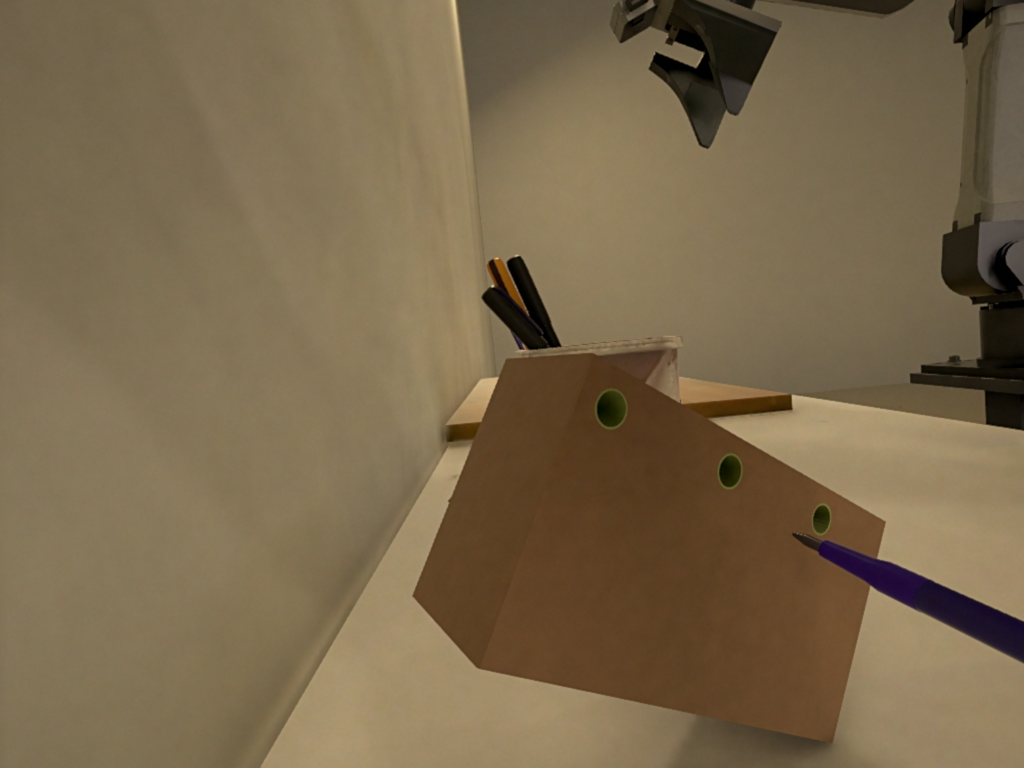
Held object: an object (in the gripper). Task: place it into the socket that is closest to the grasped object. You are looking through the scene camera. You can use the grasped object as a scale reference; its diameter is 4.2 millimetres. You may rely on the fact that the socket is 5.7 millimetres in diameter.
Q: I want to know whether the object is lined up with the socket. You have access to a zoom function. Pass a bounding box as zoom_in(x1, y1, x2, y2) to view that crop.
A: zoom_in(564, 290, 1024, 750)
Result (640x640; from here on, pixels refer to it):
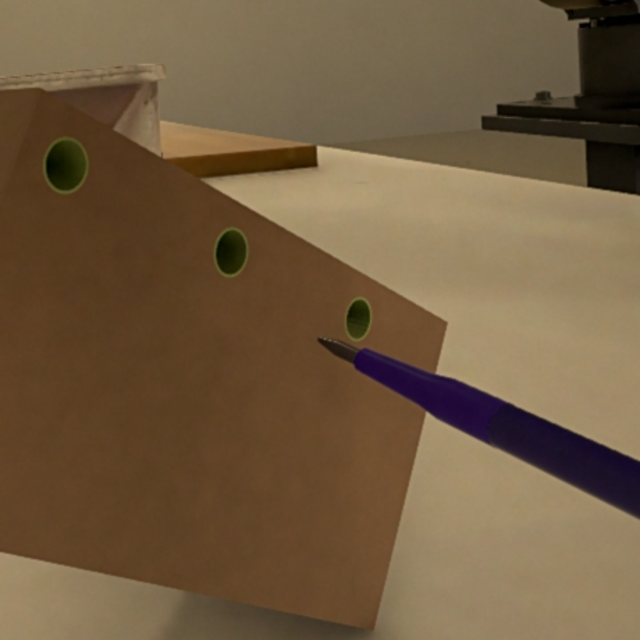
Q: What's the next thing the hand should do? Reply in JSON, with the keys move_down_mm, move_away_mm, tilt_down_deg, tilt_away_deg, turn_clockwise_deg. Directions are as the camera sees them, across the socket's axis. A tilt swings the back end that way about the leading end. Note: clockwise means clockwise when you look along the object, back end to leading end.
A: {"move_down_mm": -7.7, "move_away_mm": -0.4, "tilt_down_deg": -9, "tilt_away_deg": 6, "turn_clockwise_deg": 0}
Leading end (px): [319, 339]
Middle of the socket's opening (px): [231, 252]
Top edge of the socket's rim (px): [235, 230]
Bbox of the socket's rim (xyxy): [215, 229, 246, 274]
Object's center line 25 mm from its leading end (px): [575, 459]
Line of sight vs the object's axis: 52 deg
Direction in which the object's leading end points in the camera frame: [-0.34, -0.13, 0.93]
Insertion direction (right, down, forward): [-0.47, -0.01, 0.88]
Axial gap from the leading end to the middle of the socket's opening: 0.0132 m
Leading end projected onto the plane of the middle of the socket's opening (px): [222, 313]
